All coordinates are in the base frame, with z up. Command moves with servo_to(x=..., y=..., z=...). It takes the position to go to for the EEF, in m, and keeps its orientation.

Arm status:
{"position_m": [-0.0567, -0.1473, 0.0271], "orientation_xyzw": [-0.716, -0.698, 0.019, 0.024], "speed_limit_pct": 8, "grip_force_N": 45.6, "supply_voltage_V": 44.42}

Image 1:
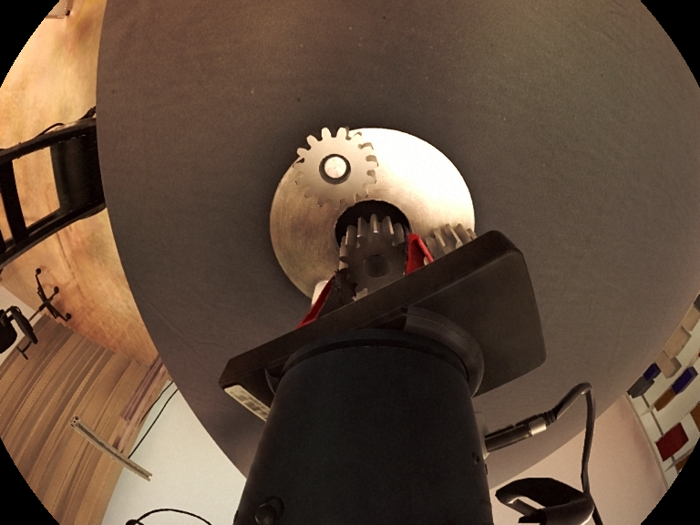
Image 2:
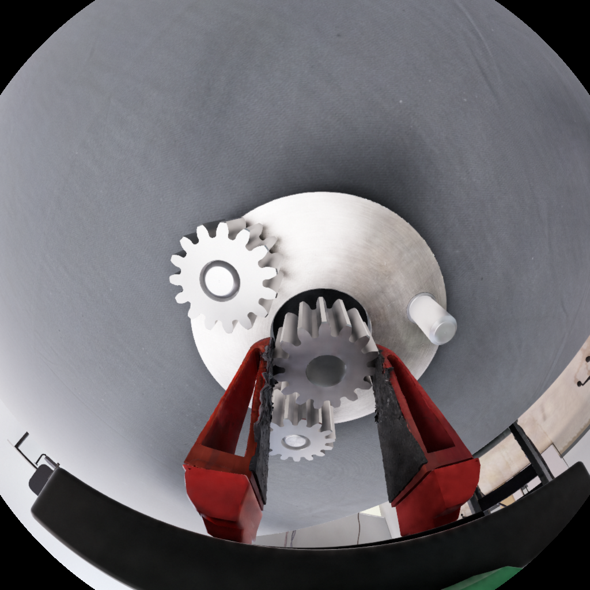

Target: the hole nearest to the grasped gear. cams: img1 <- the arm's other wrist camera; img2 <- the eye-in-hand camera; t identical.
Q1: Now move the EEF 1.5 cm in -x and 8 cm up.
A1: servo_to(x=-0.0717, y=-0.1473, z=0.1071)
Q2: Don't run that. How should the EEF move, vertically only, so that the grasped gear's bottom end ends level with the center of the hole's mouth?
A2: servo_to(x=-0.0567, y=-0.1473, z=0.0205)
